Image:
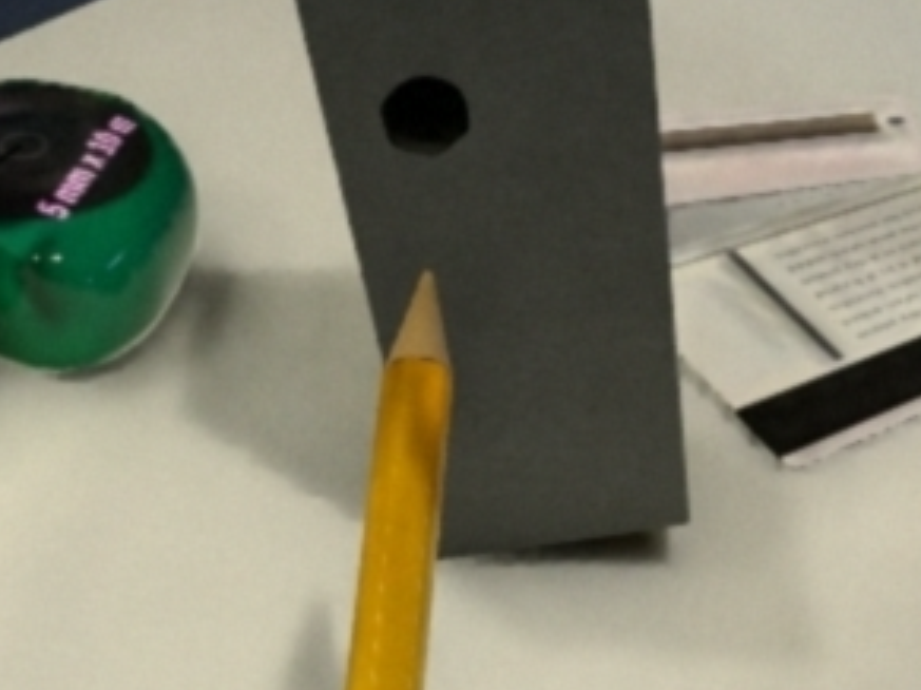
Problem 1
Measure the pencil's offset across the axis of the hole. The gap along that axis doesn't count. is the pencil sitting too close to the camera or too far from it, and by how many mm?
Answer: too far from the camera, 1.8 mm
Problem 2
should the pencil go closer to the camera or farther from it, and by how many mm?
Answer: closer to the camera, 1.8 mm
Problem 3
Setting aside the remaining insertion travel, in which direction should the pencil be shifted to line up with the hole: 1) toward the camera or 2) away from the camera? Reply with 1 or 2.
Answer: 1
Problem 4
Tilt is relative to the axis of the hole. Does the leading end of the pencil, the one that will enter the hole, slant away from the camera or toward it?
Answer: toward
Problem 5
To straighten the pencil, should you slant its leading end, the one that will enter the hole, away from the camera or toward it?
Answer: away
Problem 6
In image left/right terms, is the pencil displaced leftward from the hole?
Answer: Yes
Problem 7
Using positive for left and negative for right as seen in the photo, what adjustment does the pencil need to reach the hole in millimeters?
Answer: -0.6 mm
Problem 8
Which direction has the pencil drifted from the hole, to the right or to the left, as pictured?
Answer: It has drifted to the left.
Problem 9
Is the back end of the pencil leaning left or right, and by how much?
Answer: Left, 7.1°
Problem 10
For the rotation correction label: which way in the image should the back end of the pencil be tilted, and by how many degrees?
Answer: Right, 7.1°
